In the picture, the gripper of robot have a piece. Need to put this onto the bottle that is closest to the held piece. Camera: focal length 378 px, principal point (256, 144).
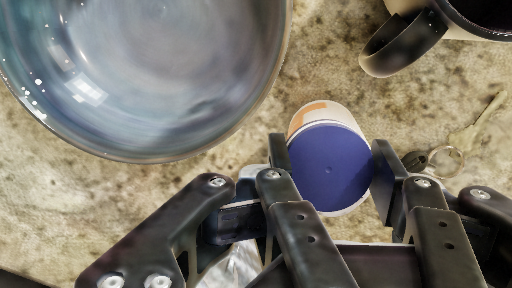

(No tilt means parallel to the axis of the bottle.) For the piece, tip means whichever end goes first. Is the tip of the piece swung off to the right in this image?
No.
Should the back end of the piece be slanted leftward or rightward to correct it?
It should be slanted leftward.
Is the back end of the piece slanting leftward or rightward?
It slants rightward.
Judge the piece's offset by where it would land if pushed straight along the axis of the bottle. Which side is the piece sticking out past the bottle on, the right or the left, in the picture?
left
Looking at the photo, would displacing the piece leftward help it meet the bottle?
No
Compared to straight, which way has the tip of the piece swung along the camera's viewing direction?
Away from the camera
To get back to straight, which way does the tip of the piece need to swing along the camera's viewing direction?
Toward the camera
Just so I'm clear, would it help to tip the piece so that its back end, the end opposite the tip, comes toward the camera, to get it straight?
No
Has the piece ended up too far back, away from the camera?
No
